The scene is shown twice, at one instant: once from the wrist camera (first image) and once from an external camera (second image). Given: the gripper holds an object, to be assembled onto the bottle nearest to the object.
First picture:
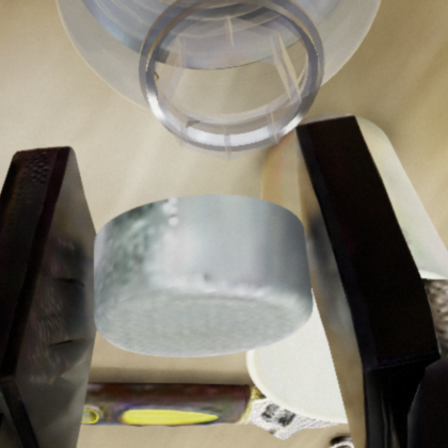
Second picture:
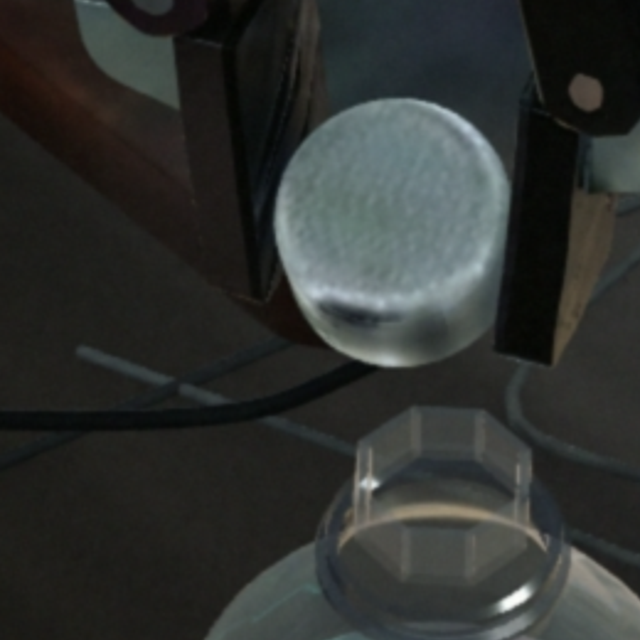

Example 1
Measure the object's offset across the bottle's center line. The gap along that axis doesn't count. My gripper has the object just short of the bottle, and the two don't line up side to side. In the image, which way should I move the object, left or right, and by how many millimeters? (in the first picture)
Right, 5.6 mm
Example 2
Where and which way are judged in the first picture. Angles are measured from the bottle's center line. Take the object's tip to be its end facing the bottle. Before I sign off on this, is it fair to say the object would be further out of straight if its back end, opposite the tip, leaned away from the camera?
Yes
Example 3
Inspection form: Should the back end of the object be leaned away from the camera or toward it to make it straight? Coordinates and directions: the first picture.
The back end should be leaned 23° toward the camera.
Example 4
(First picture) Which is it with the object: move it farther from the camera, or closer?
Move it farther from the camera, 2.0 mm.
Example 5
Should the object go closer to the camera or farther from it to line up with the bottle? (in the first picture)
Farther
